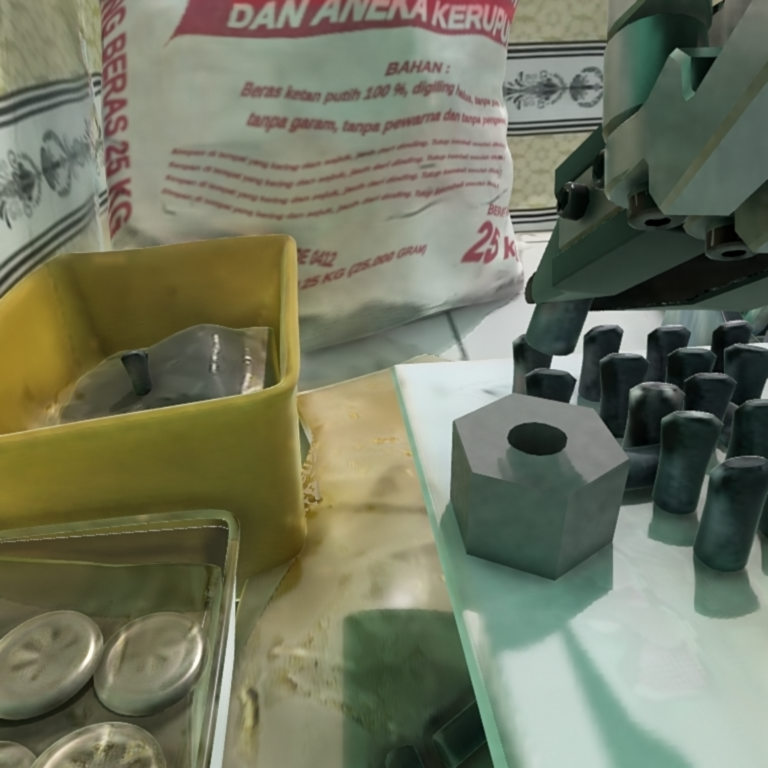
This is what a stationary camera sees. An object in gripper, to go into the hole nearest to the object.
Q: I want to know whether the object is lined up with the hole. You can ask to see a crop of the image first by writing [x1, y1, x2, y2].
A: [430, 240, 640, 450]
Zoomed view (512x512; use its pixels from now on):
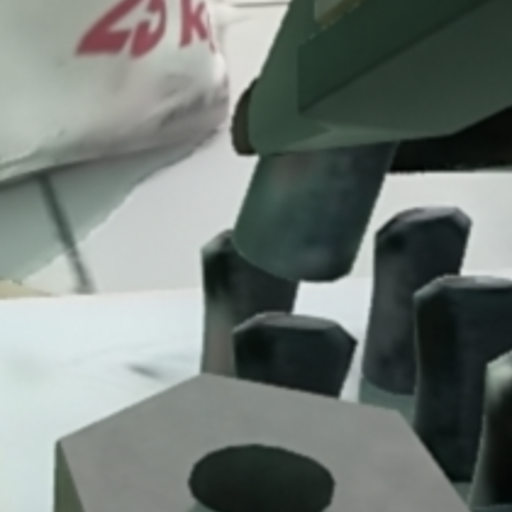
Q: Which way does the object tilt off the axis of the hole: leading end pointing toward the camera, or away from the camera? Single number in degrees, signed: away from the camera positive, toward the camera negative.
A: -4
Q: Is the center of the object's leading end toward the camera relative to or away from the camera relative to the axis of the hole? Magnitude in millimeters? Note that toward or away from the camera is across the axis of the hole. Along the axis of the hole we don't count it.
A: away, 6.9 mm
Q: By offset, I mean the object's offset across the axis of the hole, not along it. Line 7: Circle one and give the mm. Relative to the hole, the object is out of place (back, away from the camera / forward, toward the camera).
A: Back, away from the camera, 6.9 mm
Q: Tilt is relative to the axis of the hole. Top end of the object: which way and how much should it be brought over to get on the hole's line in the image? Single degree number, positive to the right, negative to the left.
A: -12°
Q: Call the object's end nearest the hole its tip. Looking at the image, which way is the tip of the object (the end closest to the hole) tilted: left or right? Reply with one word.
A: left
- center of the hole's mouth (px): [261, 483]
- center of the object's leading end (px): [288, 256]
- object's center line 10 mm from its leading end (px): [325, 156]
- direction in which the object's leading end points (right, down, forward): [-0.19, 0.85, 0.49]
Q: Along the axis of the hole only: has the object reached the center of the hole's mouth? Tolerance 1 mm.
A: no
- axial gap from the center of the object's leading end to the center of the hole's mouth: 20.6 mm
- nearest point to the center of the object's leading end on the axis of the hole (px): [284, 292]
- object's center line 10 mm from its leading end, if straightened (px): [301, 155]
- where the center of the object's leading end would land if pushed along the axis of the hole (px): [266, 442]
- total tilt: 12 degrees
